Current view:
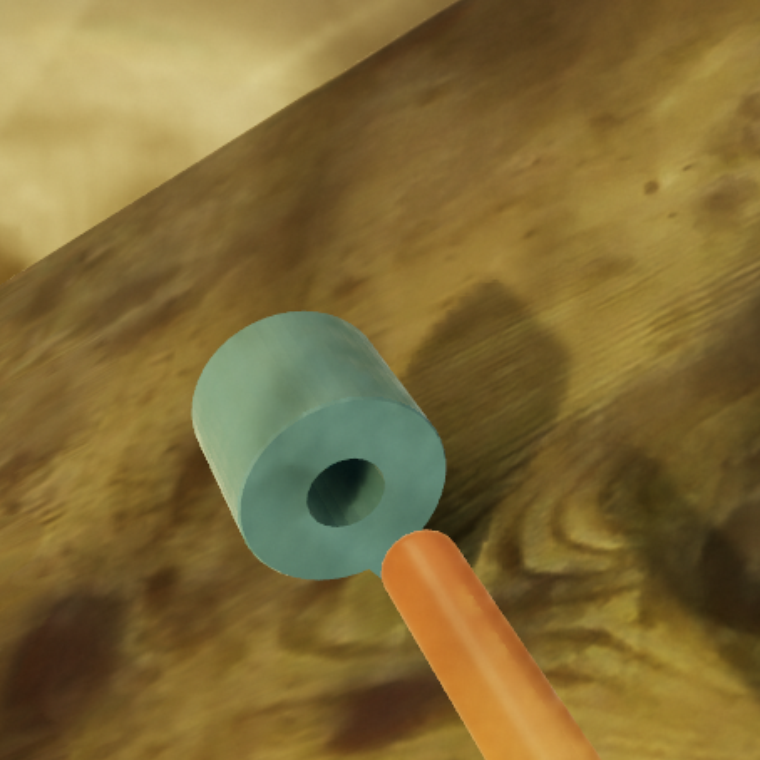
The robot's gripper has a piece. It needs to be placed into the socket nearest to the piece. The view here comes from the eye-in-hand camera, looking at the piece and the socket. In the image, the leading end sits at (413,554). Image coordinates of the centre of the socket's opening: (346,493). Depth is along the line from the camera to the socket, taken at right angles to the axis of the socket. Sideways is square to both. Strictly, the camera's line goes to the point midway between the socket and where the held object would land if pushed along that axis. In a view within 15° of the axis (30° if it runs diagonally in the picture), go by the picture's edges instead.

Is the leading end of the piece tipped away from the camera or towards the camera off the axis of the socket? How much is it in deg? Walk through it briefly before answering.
If it were straight, the piece would be seen about 44° from end-on
It's seen about 45° from end-on
Its tail end leans 45 - 44 = 1° away from the camera, so its leading end points towards the camera
So: 1 degree towards
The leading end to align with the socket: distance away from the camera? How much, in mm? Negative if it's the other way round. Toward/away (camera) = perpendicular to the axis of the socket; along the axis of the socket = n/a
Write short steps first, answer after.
Leading end at (413,554), socket at (346,493)
Gap along the axis ≈ 32.4 mm
Pushed straight in, it lands at (341,440)
Its miss has a component of 47.9 px towards the camera
Scale that way ≈ 4.58 px/mm
Offset = 47.9 / 4.58 = 10.5 mm
So: 10.5
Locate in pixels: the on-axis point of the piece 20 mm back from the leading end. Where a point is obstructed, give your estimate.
(468,642)
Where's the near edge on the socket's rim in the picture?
(329,465)
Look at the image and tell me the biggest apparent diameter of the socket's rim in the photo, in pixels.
83
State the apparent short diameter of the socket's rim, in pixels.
62
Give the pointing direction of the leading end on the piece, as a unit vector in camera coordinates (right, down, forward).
[-0.42, -0.52, 0.74]
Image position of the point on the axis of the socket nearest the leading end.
(416,610)
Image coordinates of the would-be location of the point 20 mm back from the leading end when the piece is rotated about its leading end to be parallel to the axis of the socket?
(468,641)
